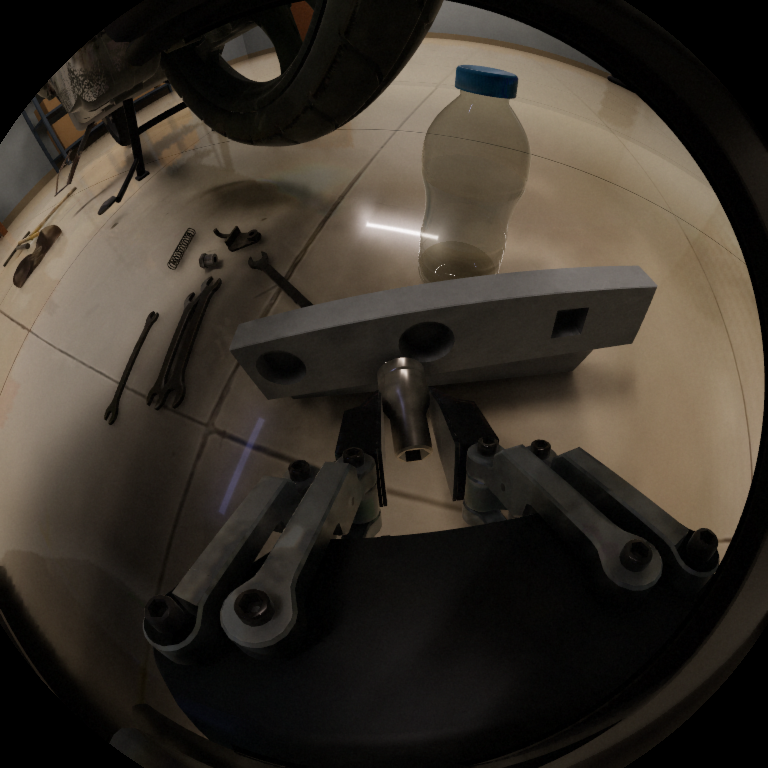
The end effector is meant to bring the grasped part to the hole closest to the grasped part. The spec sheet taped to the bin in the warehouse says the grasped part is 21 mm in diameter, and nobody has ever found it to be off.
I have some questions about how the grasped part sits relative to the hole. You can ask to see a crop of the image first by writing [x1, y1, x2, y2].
[330, 250, 570, 490]
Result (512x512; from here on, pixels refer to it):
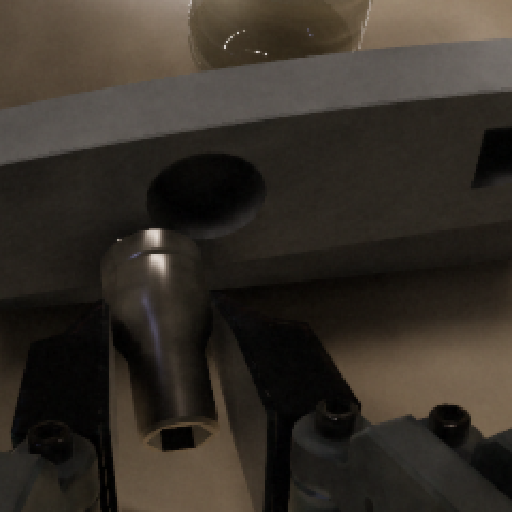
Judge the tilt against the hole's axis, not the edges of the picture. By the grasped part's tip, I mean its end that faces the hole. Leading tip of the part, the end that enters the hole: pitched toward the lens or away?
Toward the lens
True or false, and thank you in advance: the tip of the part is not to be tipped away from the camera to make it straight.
False
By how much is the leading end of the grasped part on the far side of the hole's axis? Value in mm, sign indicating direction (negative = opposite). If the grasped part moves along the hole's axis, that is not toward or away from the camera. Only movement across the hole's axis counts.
13
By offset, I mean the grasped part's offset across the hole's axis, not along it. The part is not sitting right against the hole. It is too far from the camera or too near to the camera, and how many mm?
Too far from the camera, by 13 mm.
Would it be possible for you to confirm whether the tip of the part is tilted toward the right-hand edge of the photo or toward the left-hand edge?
It is tilted toward the left-hand edge.
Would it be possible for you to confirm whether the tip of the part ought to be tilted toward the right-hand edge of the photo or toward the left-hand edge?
It ought to be tilted toward the right-hand edge.
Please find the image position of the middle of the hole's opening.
(206, 198)
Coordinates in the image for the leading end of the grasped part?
(149, 256)
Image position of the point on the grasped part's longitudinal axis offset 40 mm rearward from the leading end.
(178, 428)
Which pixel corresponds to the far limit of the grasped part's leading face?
(155, 284)
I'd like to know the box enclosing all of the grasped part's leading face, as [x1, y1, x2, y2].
[102, 223, 196, 285]
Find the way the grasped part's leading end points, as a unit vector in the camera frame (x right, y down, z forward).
[-0.10, -0.79, 0.60]
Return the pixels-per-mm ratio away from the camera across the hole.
3.6
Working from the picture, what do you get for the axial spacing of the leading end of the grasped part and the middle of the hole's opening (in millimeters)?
1 mm
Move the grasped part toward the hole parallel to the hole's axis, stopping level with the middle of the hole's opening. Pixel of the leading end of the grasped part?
(149, 251)
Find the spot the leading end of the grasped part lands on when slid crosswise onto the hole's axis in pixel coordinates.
(207, 203)
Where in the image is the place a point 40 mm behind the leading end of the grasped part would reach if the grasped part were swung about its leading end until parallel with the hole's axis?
(165, 427)
